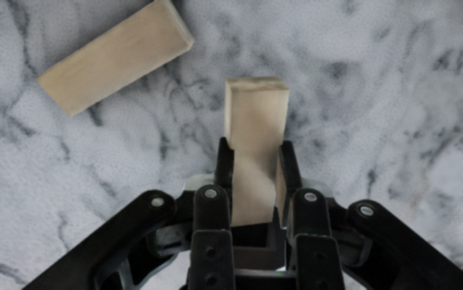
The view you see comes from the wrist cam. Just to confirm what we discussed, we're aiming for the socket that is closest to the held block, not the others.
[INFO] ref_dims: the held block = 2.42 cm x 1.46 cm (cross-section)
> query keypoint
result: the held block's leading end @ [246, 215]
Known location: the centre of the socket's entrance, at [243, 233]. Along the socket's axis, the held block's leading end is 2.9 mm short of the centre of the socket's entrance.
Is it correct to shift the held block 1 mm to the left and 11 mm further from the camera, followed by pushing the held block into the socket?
No. That move goes the wrong way. Roll the held block 13.7° clockwise, as seen from its back end. Move the held block 1 mm to the left and 11 mm nearer to the camera. Then guide it straight in.

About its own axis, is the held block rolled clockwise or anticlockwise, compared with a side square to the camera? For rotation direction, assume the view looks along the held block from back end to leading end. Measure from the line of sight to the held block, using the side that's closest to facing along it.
Anticlockwise

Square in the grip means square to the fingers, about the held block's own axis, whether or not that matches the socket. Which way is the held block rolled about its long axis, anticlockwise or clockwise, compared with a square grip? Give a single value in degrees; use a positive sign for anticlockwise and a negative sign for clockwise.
12.9
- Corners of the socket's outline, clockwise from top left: [219, 220], [268, 223], [270, 247], [216, 245]
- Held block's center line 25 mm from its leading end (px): [249, 178]
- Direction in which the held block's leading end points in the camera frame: [-0.03, 0.84, 0.54]
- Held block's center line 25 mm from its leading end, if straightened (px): [249, 177]
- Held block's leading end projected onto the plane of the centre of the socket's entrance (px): [246, 219]
